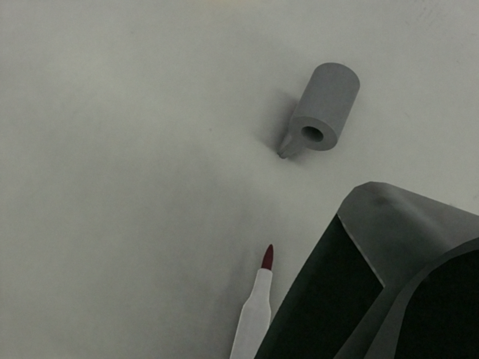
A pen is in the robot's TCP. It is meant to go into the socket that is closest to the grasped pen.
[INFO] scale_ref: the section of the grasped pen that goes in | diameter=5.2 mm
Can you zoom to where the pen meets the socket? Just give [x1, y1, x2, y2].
[180, 60, 460, 340]
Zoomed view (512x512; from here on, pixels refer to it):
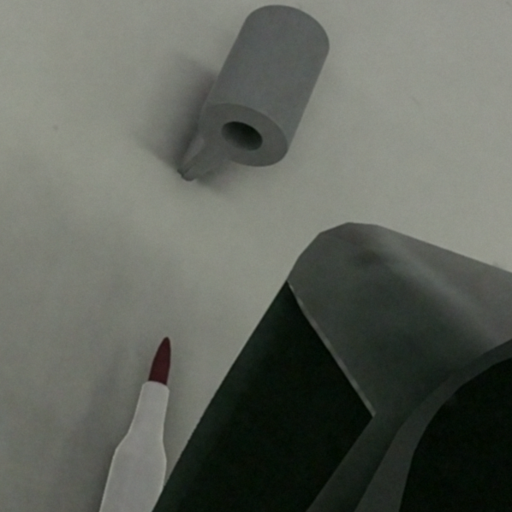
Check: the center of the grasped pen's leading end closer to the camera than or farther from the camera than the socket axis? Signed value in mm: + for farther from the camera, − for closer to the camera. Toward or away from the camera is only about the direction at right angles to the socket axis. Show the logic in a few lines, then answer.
Leading end at x=167, y=336, socket at x=241, y=136
Gap along the axis ≈ 39.0 mm
Pushed straight in, it lands at x=241, y=167
Its miss has a component of 28.9 px farther from the camera
Scale that way ≈ 3.01 px/mm
Offset = 28.9 / 3.01 = 9.6 mm
Final answer: 9.6
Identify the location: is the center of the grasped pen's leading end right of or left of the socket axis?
Right
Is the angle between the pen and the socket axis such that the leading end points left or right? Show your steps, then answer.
Leading end at x=167, y=336
20 mm back along its center line: x=142, y=448
If it were straight, that would be at x=121, y=440
The difference has a component of 22.5 px right
At about 6.12 px/mm, that's 22.5 / 6.12 = 3.7 mm
Its back end leans asin(3.7 / 20) = 11° that way, so its leading end points left
Final answer: Left
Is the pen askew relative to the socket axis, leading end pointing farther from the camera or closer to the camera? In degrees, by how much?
0°
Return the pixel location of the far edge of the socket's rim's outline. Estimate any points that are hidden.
x=236, y=147
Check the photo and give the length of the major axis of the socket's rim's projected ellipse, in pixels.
44 px
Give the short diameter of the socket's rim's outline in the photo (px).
26 px
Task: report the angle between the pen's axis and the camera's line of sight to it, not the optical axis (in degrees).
69°
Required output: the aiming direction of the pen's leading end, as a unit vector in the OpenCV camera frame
[0.24, -0.85, 0.46]
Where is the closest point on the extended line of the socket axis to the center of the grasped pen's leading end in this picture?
x=162, y=311
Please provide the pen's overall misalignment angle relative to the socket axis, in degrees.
11°
